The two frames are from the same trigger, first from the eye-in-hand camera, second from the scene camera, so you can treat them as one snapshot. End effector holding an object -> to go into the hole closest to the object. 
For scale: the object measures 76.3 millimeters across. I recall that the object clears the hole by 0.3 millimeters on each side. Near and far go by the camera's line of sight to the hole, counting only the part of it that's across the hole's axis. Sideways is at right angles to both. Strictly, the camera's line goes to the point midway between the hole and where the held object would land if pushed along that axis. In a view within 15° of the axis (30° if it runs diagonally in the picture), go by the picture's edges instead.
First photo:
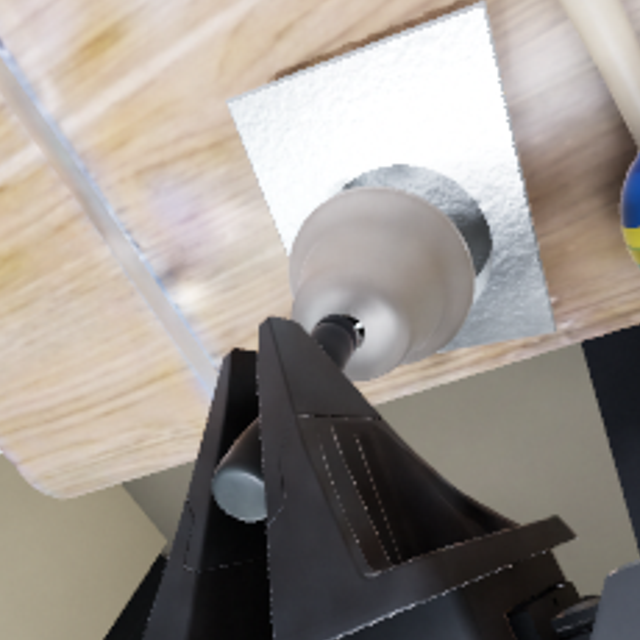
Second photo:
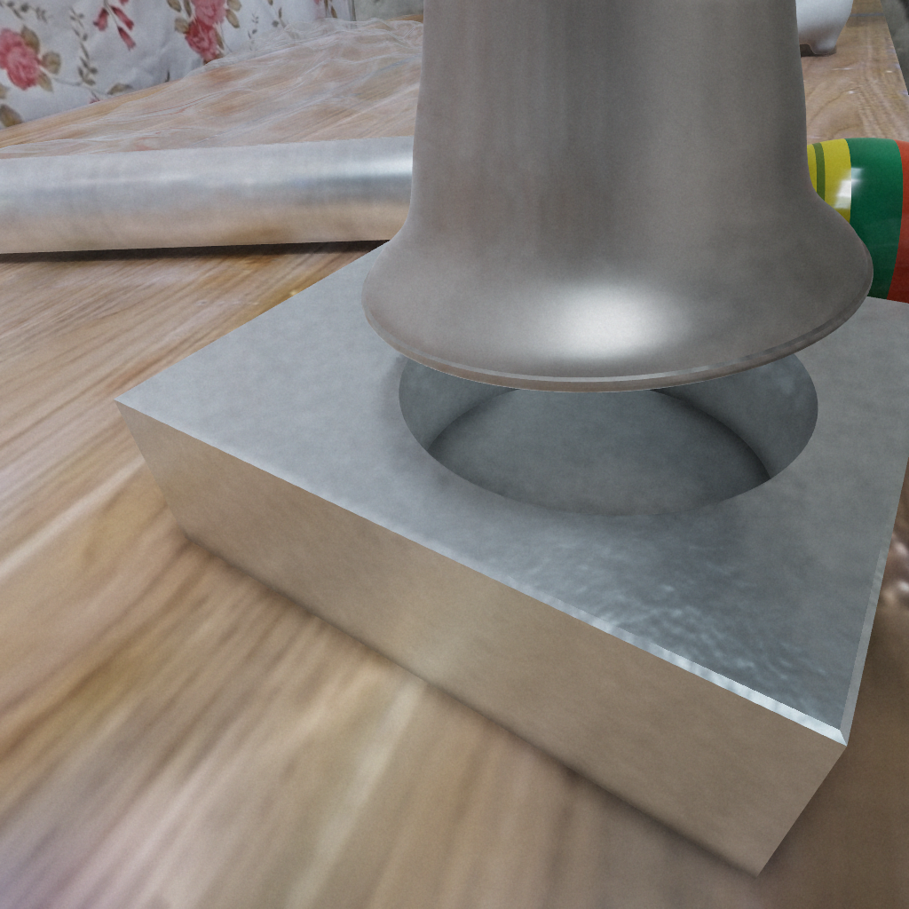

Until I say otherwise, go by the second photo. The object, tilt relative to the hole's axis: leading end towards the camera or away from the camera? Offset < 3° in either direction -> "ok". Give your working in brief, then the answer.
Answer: Leading end at (595, 267)
30 mm back along its center line: (596, 51)
If it were straight, that would be at (611, 50)
The difference has a component of 0.6 px away from the camera
At about 1.25 px/mm, that's 0.6 / 1.25 = 0.5 mm
Its rear end leans asin(0.5 / 30) = 1° that way, so its leading end points towards the camera
So: ok
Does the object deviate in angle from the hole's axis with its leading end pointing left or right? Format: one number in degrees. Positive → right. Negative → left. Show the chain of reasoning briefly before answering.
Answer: Leading end at (595, 267)
30 mm back along its center line: (596, 51)
If it were straight, that would be at (611, 50)
The difference has a component of 15.0 px left
At about 7.76 px/mm, that's 15.0 / 7.76 = 1.9 mm
Its rear end leans asin(1.9 / 30) = 4° that way, so its leading end points right
So: +4
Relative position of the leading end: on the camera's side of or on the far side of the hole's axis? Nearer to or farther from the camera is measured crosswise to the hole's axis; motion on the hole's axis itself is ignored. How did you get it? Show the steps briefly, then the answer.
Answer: The second photo: leading end at (595, 267), hole at (596, 373)
The first photo: leading end at (379, 280), hole at (402, 253)
Let g be the gap along the axis, d the offset away from the second photo's camera, and s the offset to the right in the second photo
s ≈ -1.4 mm
In the second photo it looks 16.9 mm out along the axis: 0.84 g + 0.54 d = 16.9
In the first photo it looks 13.7 mm out along the axis: 0.38 g - 0.81 d + 0.44 s = 13.7
Solving: g = 24.2 mm, d = -6.3 mm
So: Camera's side
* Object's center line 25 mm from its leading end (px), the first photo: (364, 303)
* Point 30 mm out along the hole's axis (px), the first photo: (390, 280)
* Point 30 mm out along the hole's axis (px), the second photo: (608, 217)
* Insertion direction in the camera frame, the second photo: [0.08, 0.77, 0.64]
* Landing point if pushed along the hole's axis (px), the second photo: (587, 391)
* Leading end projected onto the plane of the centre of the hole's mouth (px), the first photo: (389, 259)
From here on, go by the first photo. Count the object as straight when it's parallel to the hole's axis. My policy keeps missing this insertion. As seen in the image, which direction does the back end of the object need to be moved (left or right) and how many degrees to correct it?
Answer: Right, 3 degrees
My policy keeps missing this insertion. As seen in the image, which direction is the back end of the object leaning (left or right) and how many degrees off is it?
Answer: Left, 3 degrees
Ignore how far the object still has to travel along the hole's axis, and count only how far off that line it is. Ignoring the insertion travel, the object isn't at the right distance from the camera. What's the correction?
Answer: Bring it closer to the camera.
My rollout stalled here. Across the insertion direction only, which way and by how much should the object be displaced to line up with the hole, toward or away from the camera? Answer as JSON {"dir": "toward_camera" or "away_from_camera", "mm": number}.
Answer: {"dir": "toward_camera", "mm": 5.0}
